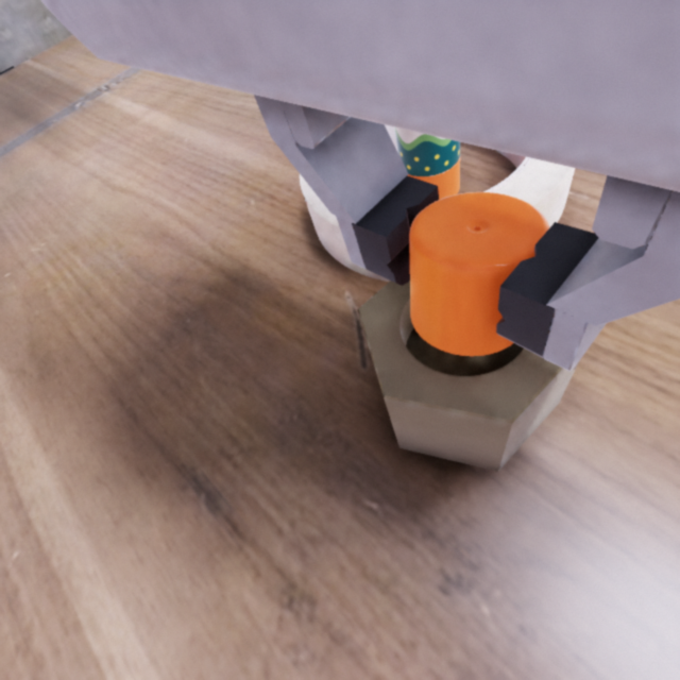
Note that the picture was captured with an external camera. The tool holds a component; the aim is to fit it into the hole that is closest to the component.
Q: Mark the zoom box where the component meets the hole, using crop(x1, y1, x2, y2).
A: crop(260, 140, 580, 460)
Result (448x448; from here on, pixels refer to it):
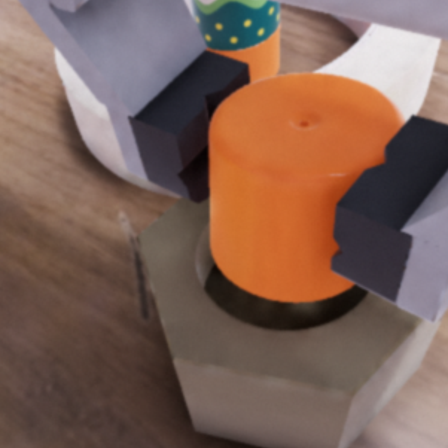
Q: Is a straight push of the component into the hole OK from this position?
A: Not yet. Swing the component's rear end 3 deg left and 8 deg closer to the camera, pivoting on its leading end. Move the component 3.2 mm farther from the camera. Then slide it straight in.
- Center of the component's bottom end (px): (289, 242)
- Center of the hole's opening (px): (283, 253)
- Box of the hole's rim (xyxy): [195, 187, 378, 330]
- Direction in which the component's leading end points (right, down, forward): [0.14, 0.66, 0.74]
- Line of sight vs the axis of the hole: 36 deg
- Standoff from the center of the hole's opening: 7.7 mm
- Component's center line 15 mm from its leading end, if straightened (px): (291, 181)
